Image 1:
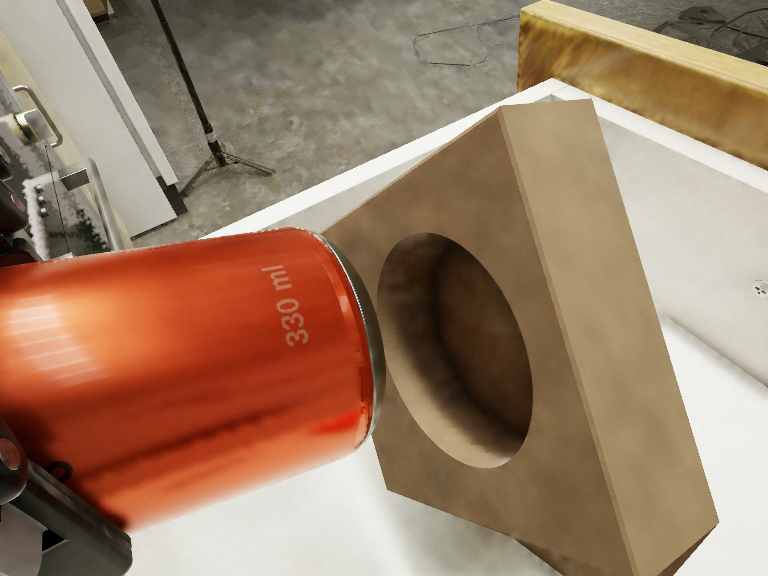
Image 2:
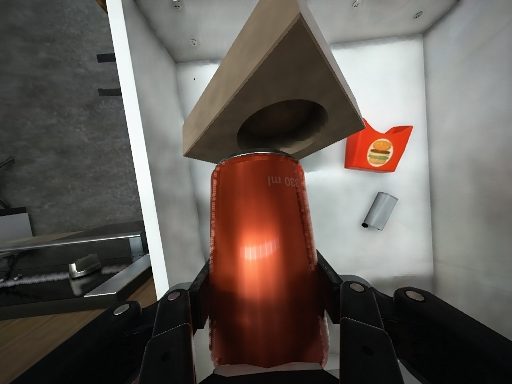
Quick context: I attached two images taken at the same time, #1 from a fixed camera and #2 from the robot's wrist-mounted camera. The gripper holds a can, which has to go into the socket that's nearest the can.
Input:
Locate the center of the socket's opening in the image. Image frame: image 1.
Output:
(440, 350)
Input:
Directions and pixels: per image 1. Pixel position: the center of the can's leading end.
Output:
(343, 334)
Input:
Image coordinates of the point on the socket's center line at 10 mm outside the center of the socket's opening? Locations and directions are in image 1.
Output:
(411, 361)
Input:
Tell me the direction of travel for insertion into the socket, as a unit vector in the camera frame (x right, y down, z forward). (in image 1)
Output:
[0.84, -0.23, 0.49]
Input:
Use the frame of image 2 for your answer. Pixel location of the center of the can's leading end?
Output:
(256, 165)
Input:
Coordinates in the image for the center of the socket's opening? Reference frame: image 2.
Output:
(280, 136)
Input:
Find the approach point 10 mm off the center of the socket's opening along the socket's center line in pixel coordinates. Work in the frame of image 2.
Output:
(283, 148)
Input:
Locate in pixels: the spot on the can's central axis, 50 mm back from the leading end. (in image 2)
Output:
(261, 234)
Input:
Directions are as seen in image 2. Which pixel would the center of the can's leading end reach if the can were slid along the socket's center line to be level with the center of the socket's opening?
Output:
(253, 144)
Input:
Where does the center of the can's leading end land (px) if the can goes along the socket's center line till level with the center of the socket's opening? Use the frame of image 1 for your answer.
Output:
(396, 317)
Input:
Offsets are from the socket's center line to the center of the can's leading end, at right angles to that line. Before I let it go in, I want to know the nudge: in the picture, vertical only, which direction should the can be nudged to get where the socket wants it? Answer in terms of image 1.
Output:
Down
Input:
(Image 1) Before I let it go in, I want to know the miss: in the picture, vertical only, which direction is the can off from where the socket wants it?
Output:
Up
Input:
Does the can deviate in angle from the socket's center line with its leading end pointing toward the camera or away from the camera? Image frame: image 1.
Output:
Toward
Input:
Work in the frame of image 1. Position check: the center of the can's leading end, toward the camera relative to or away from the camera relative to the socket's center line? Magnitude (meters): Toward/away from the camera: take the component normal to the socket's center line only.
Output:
Away, 0.017 m
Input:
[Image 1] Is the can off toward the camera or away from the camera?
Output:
away from the camera
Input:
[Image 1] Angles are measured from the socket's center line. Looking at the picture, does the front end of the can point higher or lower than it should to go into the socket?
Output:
lower
